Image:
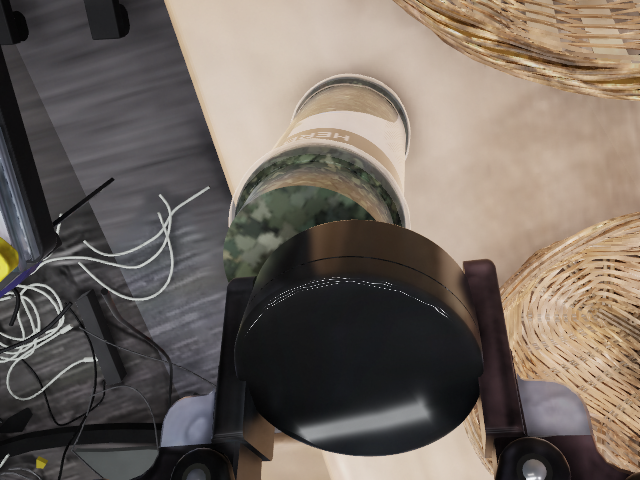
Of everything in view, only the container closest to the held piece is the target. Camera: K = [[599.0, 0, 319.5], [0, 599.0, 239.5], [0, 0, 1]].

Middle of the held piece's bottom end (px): x=361, y=314
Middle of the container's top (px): x=306, y=266
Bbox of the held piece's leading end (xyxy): [253, 218, 475, 392]
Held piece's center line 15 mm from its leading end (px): x=357, y=361
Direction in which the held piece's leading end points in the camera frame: [0.12, -0.54, 0.83]
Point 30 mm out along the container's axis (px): x=283, y=337
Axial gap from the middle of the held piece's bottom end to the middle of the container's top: 11 mm
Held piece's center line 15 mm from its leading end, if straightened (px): x=356, y=354
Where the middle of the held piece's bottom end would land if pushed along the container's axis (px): x=365, y=289
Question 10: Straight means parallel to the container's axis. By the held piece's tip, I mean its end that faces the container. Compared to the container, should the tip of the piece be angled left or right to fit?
Right.
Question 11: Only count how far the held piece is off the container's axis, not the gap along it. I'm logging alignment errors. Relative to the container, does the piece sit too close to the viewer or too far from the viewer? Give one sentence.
It sits too far from the viewer.
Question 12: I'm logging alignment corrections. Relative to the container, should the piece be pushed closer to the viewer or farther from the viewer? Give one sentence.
It should be pushed closer to the viewer.
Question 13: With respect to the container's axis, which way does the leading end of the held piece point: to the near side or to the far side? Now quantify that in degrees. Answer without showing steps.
Near side, 6.9°
